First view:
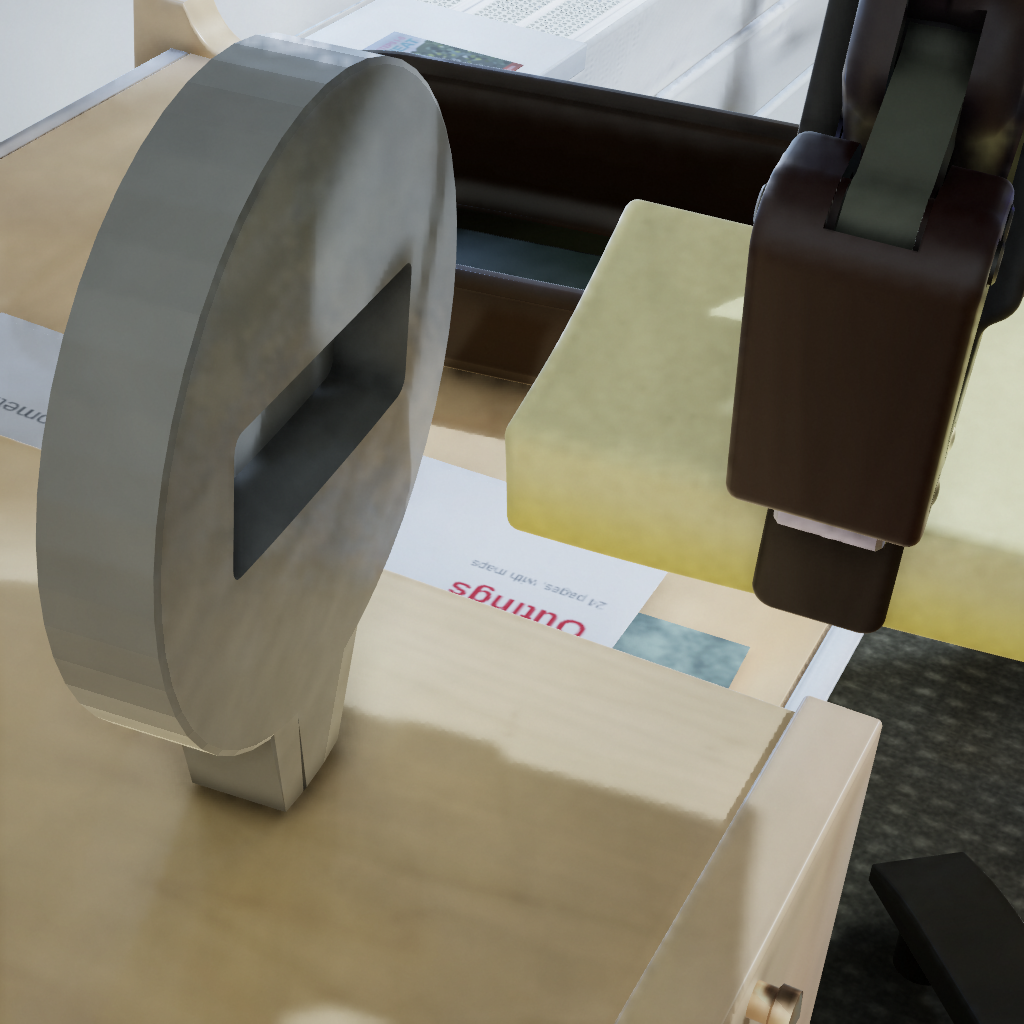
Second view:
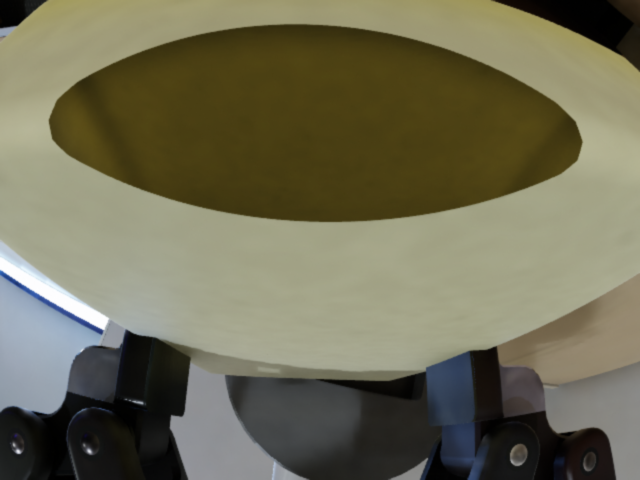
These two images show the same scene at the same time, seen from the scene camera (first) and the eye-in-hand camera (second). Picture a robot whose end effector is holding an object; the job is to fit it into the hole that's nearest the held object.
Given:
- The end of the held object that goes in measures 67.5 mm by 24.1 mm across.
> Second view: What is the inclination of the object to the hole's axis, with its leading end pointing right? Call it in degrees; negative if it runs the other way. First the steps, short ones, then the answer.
Leading end at (301, 348)
50 mm back along its center line: (306, 308)
If it were straight, that would be at (307, 305)
The difference has a component of 0.7 px left
At about 4.59 px/mm, that's 0.7 / 4.59 = 0.2 mm
Its rear end leans asin(0.2 / 50) = 0° that way
So: 0
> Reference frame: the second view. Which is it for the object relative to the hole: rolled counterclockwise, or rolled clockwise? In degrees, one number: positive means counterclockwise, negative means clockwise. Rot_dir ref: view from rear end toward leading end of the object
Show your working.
Across its leading end, its midline runs from (210, 341) to (390, 350)
Matched to the hole, that would run from (215, 322) to (389, 369)
So it's rolled about 13° counterclockwise
So: 13
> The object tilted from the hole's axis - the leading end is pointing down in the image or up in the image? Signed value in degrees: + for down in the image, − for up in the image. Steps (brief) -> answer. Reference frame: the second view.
Leading end at (301, 348)
50 mm back along its center line: (306, 308)
If it were straight, that would be at (307, 305)
The difference has a component of 3.8 px down in the image
At about 4.33 px/mm, that's 3.8 / 4.33 = 0.9 mm
Its rear end leans asin(0.9 / 50) = 1° that way, so its leading end points up in the image
So: -1
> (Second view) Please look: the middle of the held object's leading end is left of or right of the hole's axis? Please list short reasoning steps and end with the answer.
Leading end at (301, 348), hole at (355, 358)
Gap along the axis ≈ 33.8 mm
Pushed straight in, it lands at (299, 362)
Its miss has a component of 56.2 px left
Scale that way ≈ 2.17 px/mm
Offset = 56.2 / 2.17 = 25.9 mm
So: left
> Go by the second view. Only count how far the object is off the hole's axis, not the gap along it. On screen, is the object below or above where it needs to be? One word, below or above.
below
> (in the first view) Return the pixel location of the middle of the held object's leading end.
(566, 355)
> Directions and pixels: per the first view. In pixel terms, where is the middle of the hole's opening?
(328, 413)
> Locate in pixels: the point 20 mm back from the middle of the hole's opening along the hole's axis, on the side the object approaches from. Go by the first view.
(436, 442)
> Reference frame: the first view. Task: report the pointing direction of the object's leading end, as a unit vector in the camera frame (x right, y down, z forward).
[-0.94, -0.24, 0.26]
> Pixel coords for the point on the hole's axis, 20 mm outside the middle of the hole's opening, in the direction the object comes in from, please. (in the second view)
(363, 350)
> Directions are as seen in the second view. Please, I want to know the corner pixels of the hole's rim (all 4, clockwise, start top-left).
(289, 312), (429, 346), (421, 401), (272, 367)
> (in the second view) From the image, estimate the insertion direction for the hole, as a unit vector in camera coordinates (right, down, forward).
[-0.08, 0.50, 0.86]
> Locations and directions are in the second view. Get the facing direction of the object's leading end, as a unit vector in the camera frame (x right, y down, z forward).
[-0.08, 0.48, 0.87]
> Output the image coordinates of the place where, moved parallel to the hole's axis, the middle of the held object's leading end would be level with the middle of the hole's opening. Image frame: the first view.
(387, 311)
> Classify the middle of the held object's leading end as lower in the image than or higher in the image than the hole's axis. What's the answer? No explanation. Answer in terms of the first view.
higher
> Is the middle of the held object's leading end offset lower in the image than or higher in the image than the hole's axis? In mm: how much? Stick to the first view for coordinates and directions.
19.8 mm higher
